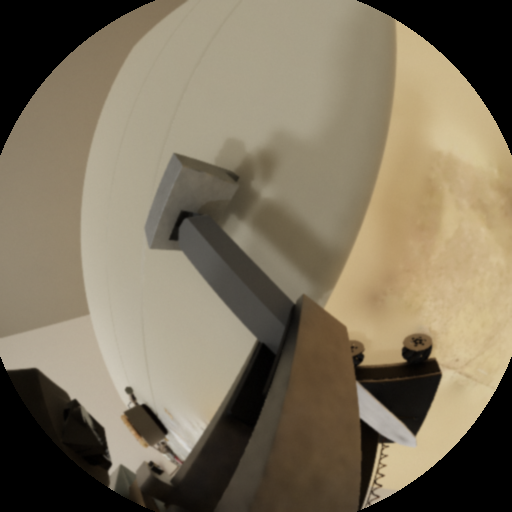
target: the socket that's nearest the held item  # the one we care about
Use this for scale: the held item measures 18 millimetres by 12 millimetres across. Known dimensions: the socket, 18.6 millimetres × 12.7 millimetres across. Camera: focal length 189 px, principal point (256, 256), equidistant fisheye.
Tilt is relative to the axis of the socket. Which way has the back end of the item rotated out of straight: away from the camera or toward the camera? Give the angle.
Away from the camera, 9.5°
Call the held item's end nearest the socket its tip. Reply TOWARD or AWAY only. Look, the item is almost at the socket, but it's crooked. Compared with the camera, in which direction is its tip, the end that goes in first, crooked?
TOWARD
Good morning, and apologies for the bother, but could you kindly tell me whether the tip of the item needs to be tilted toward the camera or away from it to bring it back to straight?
Away
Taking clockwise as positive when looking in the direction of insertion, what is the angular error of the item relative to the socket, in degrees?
-11.2°
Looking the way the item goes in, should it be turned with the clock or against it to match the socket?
With it
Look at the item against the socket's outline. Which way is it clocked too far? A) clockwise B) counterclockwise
B
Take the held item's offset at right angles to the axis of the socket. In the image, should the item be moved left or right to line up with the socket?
Left
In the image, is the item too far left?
No
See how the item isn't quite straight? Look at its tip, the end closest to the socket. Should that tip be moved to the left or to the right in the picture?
Right
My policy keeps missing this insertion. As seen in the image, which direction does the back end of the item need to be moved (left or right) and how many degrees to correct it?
Left, 10.2 degrees
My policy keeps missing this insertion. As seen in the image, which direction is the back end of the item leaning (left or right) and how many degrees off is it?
Right, 10.2 degrees
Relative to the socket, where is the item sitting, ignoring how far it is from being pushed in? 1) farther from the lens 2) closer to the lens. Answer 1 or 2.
2
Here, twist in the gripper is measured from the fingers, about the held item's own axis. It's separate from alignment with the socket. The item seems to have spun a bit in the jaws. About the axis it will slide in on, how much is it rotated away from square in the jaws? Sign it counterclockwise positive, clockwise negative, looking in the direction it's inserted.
10.9°
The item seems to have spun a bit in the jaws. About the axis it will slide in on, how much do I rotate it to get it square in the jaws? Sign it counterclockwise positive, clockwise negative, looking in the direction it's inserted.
-10.9°
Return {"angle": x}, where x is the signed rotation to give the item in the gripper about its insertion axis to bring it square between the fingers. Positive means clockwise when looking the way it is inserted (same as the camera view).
{"angle": 10.9}
